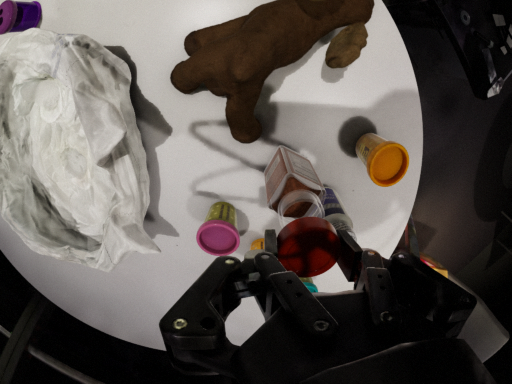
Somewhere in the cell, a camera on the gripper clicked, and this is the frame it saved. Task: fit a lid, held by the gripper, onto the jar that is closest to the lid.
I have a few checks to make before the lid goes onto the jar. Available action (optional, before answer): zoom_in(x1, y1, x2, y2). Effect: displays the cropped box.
zoom_in(240, 160, 370, 290)
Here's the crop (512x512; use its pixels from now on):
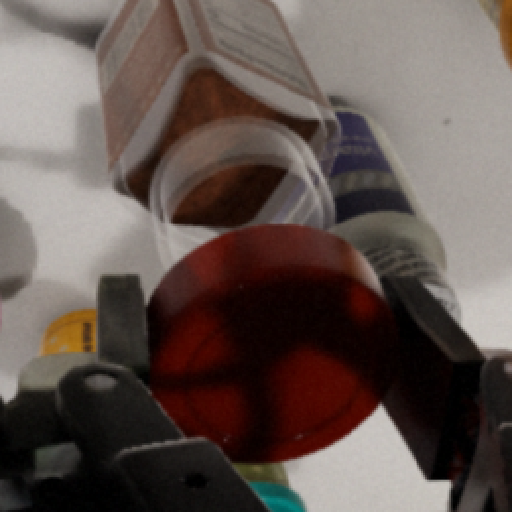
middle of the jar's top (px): x=247, y=232
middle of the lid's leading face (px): x=263, y=327
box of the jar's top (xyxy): [156, 154, 335, 301]
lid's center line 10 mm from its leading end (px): x=272, y=363
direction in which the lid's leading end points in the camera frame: [0.02, -0.44, 0.90]
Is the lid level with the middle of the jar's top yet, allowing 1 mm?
no
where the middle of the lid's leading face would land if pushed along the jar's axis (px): x=235, y=222
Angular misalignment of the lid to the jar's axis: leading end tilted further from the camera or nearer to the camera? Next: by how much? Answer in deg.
further, 5°
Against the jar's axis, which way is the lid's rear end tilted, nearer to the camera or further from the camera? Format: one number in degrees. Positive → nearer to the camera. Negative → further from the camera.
5
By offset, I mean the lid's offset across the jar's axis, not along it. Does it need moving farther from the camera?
Yes.
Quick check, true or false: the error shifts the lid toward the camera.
True
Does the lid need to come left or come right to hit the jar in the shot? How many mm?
Right, 2 mm
